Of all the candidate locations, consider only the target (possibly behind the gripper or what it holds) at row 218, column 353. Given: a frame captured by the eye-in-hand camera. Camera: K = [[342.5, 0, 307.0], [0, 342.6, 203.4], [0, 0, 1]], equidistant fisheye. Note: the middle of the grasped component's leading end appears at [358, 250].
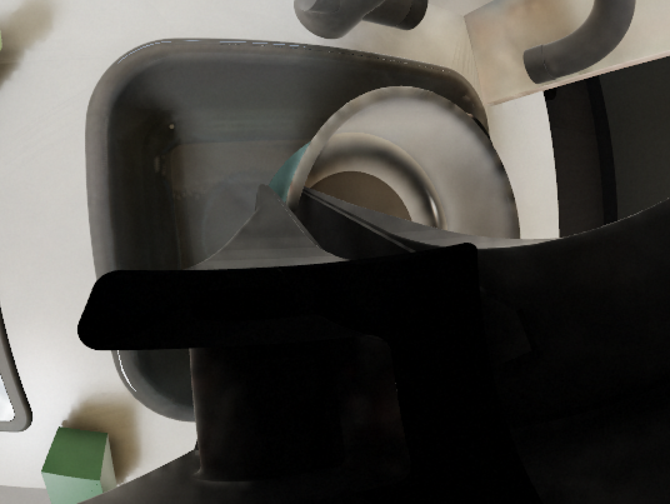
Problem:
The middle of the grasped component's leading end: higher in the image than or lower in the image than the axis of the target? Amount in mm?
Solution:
15.4 mm lower
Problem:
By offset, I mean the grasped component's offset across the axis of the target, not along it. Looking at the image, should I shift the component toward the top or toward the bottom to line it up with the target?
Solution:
Shift it toward the top of the image.
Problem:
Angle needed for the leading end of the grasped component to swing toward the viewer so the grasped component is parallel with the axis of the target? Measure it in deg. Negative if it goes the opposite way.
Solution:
-3
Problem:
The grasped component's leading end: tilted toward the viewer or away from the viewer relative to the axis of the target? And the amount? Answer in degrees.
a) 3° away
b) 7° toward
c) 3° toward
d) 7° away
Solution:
c
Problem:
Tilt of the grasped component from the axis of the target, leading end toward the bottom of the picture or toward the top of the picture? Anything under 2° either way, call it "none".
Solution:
down
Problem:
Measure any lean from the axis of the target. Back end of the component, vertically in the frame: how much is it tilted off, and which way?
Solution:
4°, up
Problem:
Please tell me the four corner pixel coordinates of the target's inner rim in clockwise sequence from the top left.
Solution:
[103, 52], [475, 80], [494, 316], [147, 424]
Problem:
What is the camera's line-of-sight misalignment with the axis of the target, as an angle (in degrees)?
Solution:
31
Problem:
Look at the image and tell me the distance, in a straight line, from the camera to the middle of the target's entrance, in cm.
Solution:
16.8 cm
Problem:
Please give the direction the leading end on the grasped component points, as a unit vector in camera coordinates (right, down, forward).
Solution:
[-0.44, 0.10, 0.89]
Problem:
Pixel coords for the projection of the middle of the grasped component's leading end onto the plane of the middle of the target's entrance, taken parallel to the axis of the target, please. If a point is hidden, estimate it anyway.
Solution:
[353, 250]
